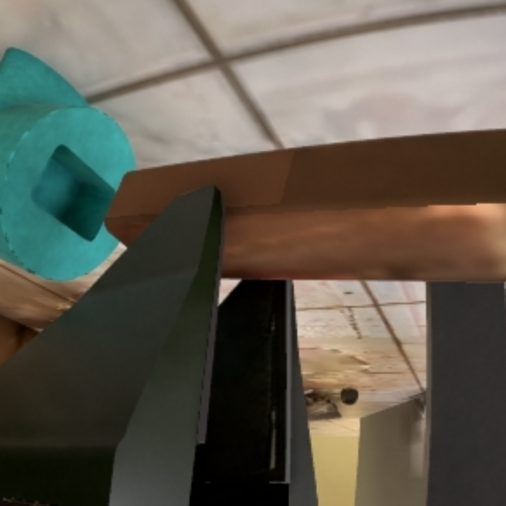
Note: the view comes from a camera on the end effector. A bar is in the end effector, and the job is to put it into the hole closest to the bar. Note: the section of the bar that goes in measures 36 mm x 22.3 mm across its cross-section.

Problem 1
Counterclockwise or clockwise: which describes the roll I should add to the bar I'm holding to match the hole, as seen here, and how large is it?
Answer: Counterclockwise, 4°.

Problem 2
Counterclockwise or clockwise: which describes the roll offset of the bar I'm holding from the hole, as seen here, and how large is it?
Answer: Clockwise, 4°.

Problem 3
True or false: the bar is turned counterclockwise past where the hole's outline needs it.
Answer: False

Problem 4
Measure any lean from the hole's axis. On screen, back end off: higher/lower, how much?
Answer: Higher, 13°

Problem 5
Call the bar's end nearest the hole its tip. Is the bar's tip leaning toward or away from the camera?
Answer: It's leaning away from the camera.

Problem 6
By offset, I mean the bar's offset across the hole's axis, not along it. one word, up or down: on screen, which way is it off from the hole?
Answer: down

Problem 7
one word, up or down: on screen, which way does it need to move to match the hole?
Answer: up

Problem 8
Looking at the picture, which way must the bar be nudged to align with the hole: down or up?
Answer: Up

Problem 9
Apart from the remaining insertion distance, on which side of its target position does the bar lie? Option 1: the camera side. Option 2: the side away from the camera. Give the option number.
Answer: 2

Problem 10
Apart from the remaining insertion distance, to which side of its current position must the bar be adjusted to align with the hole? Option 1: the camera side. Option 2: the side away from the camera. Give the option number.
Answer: 1
